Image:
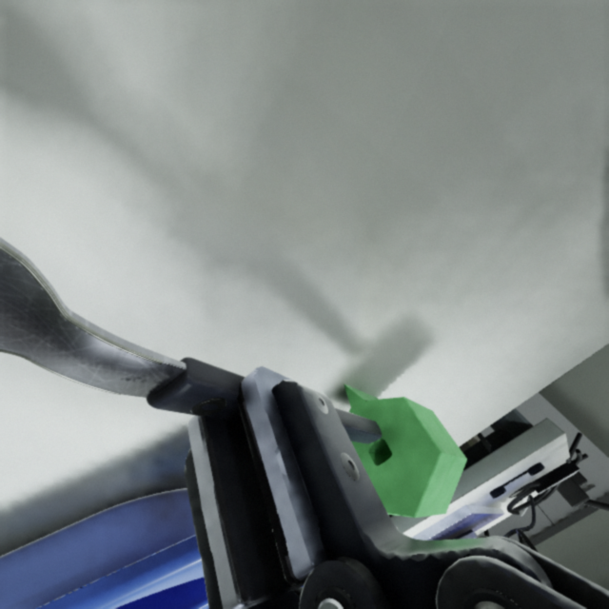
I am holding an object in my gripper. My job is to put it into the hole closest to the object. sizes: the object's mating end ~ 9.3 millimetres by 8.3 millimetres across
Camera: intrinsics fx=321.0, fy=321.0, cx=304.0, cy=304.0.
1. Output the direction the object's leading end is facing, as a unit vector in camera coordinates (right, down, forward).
[0.52, 0.40, 0.75]
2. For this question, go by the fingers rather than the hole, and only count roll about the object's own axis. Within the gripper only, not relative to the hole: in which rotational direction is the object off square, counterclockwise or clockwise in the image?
Clockwise
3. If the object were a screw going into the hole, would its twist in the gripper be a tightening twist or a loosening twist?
It would be a tightening twist of 7 degrees.
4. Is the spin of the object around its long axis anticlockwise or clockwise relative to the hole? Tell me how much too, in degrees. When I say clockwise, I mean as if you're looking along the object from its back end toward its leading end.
clockwise, 6 degrees
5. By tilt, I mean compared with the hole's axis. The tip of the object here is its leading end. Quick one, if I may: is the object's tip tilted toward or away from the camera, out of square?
Away
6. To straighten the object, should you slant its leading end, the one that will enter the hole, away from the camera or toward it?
toward
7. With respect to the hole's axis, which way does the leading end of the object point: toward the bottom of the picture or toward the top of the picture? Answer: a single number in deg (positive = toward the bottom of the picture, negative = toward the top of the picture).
0
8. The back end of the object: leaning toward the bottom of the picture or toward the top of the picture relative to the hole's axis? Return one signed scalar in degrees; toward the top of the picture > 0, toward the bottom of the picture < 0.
0
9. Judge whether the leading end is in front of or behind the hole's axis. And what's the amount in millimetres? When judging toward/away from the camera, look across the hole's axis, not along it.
behind, 0.9 mm
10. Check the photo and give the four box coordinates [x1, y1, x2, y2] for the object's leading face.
[362, 422, 382, 443]
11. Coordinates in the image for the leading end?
[372, 432]
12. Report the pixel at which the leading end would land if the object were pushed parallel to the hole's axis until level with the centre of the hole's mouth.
[380, 434]
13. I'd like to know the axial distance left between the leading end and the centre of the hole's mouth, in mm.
7.3 mm
